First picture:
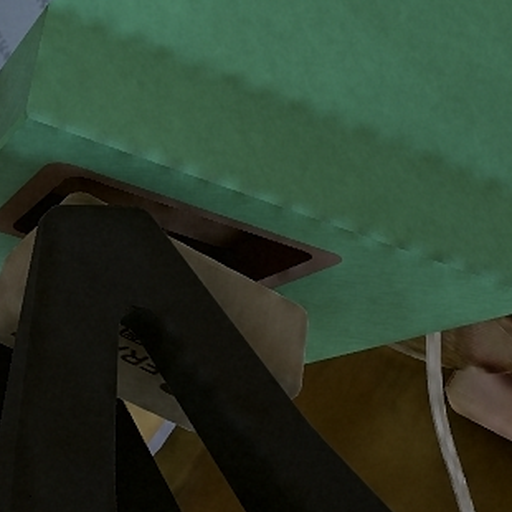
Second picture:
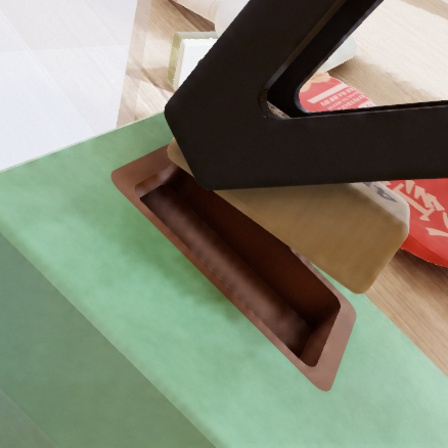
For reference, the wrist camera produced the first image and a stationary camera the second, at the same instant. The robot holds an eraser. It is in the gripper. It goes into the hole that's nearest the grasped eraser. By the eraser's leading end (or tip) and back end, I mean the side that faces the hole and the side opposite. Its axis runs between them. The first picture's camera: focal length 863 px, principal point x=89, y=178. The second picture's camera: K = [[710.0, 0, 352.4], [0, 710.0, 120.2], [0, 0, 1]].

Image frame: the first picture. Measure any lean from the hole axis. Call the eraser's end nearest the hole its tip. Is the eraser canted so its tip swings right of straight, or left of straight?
Right
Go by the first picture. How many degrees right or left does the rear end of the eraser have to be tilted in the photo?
5.0° right.
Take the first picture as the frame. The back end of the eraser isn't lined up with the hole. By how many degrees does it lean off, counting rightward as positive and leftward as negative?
-5.0°
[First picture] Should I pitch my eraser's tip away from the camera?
No.
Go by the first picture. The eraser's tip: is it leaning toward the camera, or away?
away
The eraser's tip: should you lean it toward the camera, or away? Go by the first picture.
toward
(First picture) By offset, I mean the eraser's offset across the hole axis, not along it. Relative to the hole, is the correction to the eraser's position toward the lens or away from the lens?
Away from the lens
